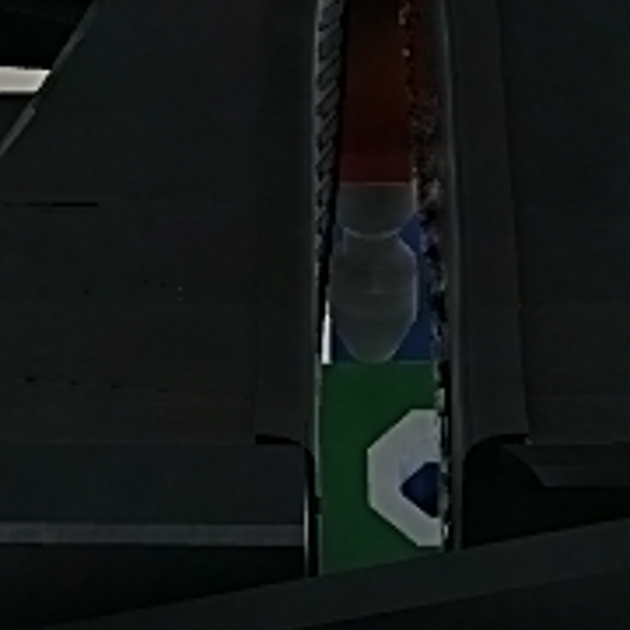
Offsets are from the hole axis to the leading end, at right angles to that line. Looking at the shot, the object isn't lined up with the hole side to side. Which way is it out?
Left
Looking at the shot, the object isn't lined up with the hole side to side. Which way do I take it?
Right
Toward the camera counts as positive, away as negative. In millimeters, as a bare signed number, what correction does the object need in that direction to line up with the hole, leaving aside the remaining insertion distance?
1
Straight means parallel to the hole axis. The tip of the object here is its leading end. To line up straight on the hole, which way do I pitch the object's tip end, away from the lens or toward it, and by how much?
Away from the lens, 9°
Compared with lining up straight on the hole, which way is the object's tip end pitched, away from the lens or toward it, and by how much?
Toward the lens, 9°
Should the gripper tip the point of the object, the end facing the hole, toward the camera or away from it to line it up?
Away from it
